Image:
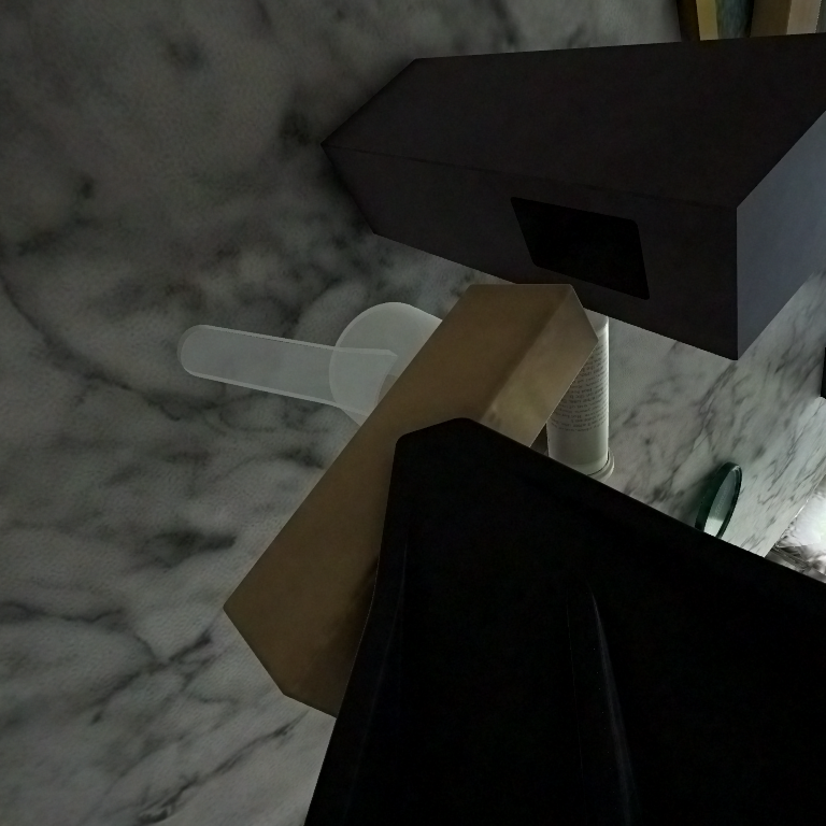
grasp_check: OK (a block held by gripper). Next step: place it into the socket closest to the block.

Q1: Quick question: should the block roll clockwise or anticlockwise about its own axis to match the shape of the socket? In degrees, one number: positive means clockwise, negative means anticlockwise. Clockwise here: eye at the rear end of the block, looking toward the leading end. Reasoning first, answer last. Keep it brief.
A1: Across its leading end, its midline runs from (516, 281) to (547, 335)
Matched to the socket, that would run from (522, 282) to (542, 334)
So it's rolled about 10° anticlockwise
Answer: 10

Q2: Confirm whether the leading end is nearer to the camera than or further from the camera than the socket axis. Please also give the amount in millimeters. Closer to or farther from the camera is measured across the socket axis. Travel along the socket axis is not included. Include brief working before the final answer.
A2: Leading end at (532, 309), socket at (577, 246)
Gap along the axis ≈ 12.1 mm
Pushed straight in, it lands at (573, 266)
Its miss has a component of 16.9 px further from the camera
Scale that way ≈ 3.0 px/mm
Offset = 16.9 / 3.0 = 5.6 mm
Answer: 5.6 mm further

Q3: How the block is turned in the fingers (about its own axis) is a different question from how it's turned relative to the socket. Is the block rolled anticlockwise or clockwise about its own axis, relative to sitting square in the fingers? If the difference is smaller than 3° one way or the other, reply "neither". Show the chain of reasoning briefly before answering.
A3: Across its leading end, its midline runs from (516, 281) to (547, 335)
Square in the fingers, that would run from (520, 281) to (543, 334)
So it's rolled about 8° anticlockwise
Answer: Anticlockwise

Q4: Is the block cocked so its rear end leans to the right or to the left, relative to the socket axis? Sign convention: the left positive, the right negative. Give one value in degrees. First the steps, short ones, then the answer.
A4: Leading end at (532, 309)
50 mm back along its center line: (376, 528)
If it were straight, that would be at (346, 503)
The difference has a component of 37.2 px to the right
At about 5.87 px/mm, that's 37.2 / 5.87 = 6.3 mm
Its rear end leans asin(6.3 / 50) = 7° that way, so its leading end points to the left
Answer: -7

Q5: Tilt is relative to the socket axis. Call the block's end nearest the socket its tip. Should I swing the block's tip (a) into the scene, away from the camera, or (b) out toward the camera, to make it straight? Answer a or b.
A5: b

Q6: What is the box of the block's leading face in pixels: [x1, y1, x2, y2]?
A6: [469, 281, 602, 340]

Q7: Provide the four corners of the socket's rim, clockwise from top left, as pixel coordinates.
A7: (508, 195), (637, 221), (650, 301), (533, 265)

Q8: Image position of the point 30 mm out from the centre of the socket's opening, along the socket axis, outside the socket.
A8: (466, 361)

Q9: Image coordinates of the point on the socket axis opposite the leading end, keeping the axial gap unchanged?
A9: (533, 291)
